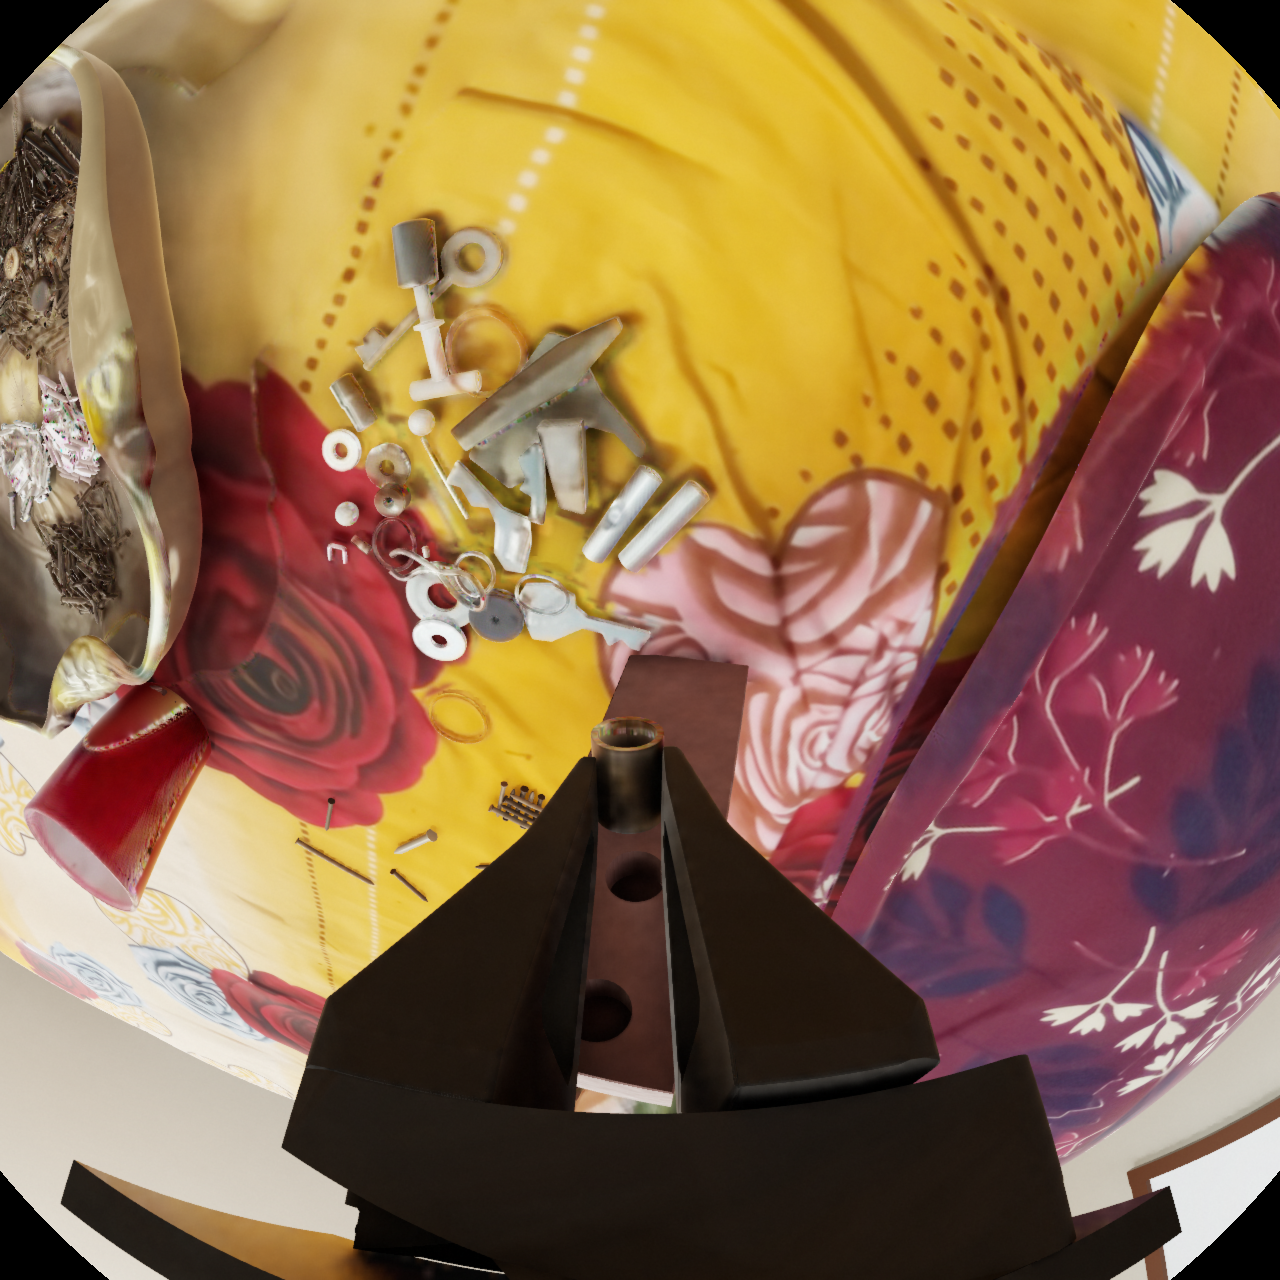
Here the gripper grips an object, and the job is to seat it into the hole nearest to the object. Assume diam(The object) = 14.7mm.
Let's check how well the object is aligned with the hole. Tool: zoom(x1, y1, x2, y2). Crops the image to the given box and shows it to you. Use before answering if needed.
zoom(510, 700, 820, 1010)
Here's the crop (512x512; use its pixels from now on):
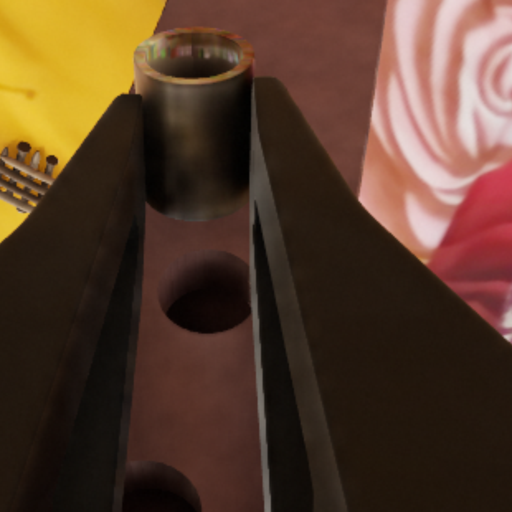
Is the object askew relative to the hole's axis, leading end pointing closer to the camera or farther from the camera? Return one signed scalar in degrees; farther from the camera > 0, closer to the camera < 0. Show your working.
If it were straight, the object would be seen about 38° from end-on
It's seen about 54° from end-on
Its tail end leans 54 - 38 = 16° farther from the camera, so its leading end points closer to the camera
Answer: -16
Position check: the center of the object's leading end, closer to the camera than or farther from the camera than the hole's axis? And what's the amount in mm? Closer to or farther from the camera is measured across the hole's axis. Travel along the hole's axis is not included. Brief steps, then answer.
Leading end at (198, 187), hole at (208, 290)
Gap along the axis ≈ 30.2 mm
Pushed straight in, it lands at (205, 304)
Its miss has a component of 13.9 px closer to the camera
Scale that way ≈ 5.32 px/mm
Offset = 13.9 / 5.32 = 2.6 mm
Answer: 2.6 mm closer
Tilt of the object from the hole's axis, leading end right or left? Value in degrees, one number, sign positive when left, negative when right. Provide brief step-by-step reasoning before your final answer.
Leading end at (198, 187)
10 mm back along its center line: (196, 123)
If it were straight, that would be at (195, 137)
The difference has a component of 1.0 px right
At about 8.01 px/mm, that's 1.0 / 8.01 = 0.1 mm
Its tail end leans asin(0.1 / 10) = 1° that way, so its leading end points left
Answer: +1
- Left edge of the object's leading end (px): (142, 188)
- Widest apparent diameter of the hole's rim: 102 px
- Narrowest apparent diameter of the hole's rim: 84 px
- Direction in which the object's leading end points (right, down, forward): [0.02, 0.95, 0.33]
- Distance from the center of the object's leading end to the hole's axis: 2.7 mm
